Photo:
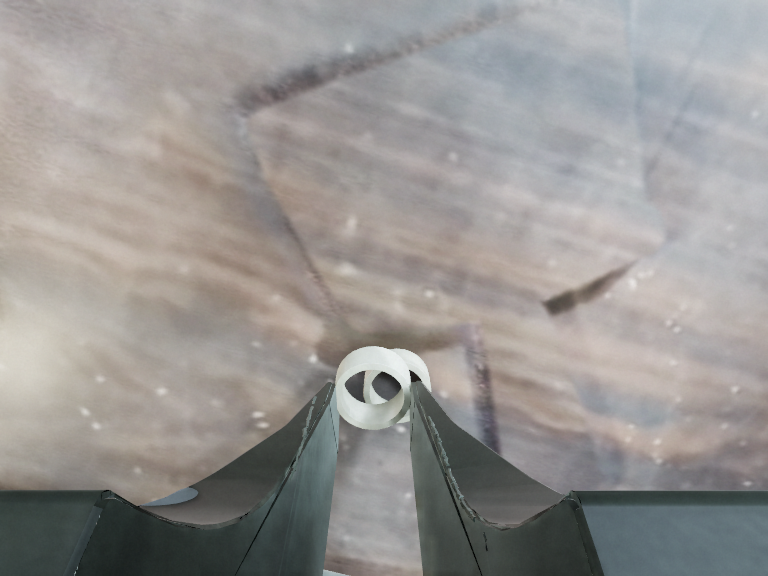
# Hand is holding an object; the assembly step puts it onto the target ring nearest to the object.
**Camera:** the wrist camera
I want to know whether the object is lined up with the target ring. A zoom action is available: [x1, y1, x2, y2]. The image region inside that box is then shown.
[290, 230, 480, 420]
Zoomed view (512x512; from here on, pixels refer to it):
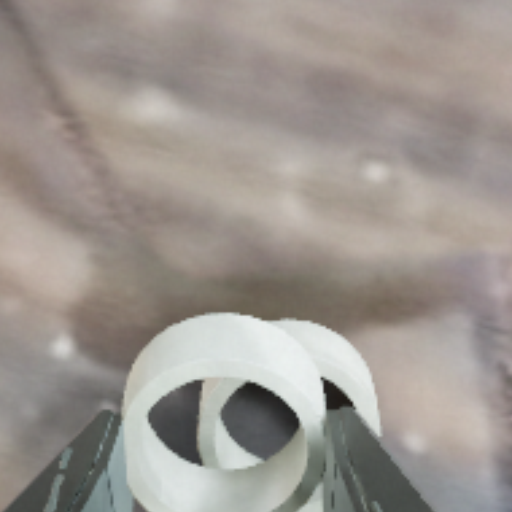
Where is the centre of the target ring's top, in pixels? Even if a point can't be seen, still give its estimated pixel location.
[289, 439]
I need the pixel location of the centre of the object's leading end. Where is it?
[224, 400]
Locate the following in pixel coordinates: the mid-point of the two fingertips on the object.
[221, 396]
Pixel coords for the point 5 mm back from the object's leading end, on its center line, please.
[223, 426]
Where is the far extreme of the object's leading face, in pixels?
[224, 485]
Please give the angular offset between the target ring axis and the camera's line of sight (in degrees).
26
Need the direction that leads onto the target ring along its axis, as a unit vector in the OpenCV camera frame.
[0.01, -0.25, 0.97]
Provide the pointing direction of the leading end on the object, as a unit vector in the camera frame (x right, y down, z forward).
[0.01, -0.36, 0.93]
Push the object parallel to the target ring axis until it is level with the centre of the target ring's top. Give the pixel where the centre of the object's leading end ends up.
[227, 365]
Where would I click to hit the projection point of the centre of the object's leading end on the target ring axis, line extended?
[290, 478]
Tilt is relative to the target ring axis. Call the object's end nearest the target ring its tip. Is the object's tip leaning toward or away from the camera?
It's leaning toward the camera.
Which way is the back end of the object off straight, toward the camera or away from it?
Away from the camera, by 6°.
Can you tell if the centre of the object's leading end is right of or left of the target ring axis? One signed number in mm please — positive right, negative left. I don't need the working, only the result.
-7.2
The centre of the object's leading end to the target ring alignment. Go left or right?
Right
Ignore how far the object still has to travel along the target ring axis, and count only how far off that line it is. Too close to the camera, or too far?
Too close.
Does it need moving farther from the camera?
Yes.
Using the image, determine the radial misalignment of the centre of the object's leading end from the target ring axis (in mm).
11.5
